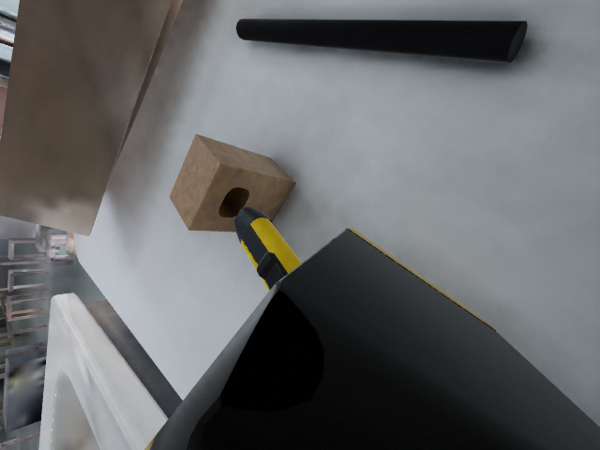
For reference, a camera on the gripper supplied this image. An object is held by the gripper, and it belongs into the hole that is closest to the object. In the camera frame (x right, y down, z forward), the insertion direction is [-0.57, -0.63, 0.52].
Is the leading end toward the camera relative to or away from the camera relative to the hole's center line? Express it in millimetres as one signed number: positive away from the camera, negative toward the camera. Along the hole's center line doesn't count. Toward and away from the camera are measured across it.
-3

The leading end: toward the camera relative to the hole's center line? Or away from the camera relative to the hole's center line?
Toward

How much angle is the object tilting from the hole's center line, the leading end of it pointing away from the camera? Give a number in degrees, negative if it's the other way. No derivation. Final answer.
+2

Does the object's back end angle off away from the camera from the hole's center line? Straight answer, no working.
No

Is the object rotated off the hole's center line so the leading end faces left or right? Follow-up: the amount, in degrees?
Right, 3°

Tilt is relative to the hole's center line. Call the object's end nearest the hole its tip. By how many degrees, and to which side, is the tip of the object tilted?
3° to the right

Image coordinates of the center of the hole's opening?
[234, 203]

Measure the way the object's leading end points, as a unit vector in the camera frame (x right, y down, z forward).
[-0.53, -0.64, 0.56]

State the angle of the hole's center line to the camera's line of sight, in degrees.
47°

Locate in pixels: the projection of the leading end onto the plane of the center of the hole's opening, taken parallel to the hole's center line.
[231, 198]

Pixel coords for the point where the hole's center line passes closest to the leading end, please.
[247, 220]
